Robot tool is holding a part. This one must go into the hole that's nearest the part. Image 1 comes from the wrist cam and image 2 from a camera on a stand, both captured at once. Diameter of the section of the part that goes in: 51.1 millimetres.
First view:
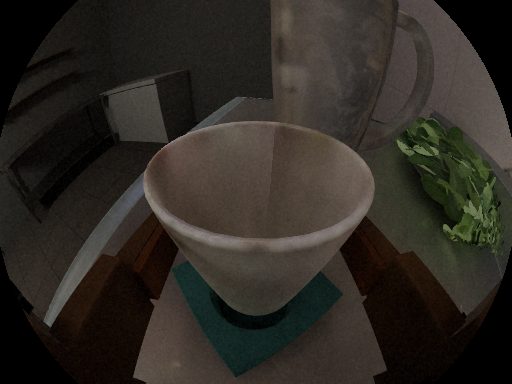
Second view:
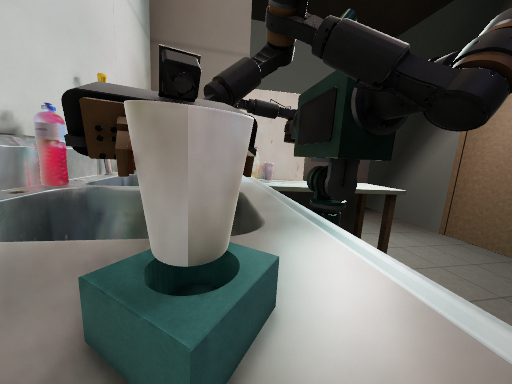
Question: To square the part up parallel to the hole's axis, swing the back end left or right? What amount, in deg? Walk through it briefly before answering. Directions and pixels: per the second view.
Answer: Bottom at (191, 244)
50 mm back along its center line: (193, 162)
If it were straight, that would be at (191, 161)
The difference has a component of 1.7 px right
At about 1.89 px/mm, that's 1.7 / 1.89 = 0.9 mm
Its back end leans asin(0.9 / 50) = 1° that way, so its bottom points left
=> left, 1°

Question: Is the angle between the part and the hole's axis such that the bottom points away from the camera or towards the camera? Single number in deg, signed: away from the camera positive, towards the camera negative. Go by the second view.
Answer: 6
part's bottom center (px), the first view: (256, 279)
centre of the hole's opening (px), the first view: (253, 286)
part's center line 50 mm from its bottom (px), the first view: (258, 218)
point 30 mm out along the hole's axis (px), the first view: (253, 269)
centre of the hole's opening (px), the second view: (194, 265)
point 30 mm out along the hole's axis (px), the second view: (194, 219)
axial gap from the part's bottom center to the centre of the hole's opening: 14.1 mm
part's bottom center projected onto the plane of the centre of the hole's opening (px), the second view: (191, 266)
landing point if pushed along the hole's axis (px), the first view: (255, 286)
